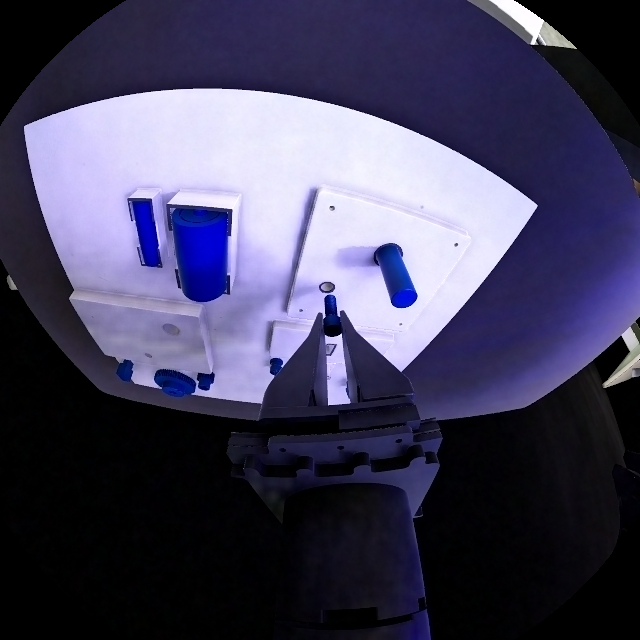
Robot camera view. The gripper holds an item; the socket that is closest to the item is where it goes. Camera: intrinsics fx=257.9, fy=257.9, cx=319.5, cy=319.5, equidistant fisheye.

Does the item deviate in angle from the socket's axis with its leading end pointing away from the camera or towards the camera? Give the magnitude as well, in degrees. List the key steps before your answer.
If it were straight, the item would be seen about 46° from end-on
It's seen about 46° from end-on
Its tail end leans 46 - 46 = 0°
Answer: 0 degrees
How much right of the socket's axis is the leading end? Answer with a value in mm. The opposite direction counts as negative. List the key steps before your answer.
Leading end at (330, 298), socket at (327, 287)
Gap along the axis ≈ 12.3 mm
Pushed straight in, it lands at (328, 286)
Its miss has a component of 1.9 px right
Scale that way ≈ 1.38 px/mm
Offset = 1.9 / 1.38 = 1.4 mm
Answer: 1.4
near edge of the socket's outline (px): (326, 283)
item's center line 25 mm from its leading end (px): (333, 327)
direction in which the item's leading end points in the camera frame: [-0.05, -0.77, 0.64]
